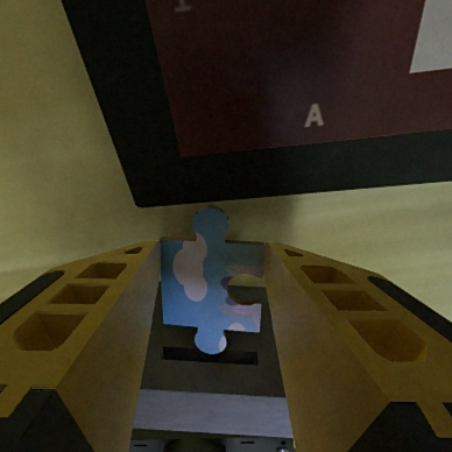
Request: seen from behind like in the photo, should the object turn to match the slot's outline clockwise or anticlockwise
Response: anticlockwise
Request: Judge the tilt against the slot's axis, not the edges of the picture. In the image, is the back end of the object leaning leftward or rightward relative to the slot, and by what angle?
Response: Leftward, 4°
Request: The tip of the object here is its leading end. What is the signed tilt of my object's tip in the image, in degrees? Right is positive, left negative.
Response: 4°
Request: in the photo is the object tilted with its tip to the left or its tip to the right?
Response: right
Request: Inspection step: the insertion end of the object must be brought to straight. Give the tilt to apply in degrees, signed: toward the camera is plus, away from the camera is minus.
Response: -13°
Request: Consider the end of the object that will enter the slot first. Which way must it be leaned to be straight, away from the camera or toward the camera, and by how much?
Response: Away from the camera, 13°
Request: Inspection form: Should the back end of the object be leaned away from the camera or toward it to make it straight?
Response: The back end should be leaned 13° toward the camera.
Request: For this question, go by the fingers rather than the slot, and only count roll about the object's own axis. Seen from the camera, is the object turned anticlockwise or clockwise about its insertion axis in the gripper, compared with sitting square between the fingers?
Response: Clockwise
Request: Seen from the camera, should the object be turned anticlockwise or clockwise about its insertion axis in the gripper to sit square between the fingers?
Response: Anticlockwise
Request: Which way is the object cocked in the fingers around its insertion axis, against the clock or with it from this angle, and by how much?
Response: With the clock, 6°
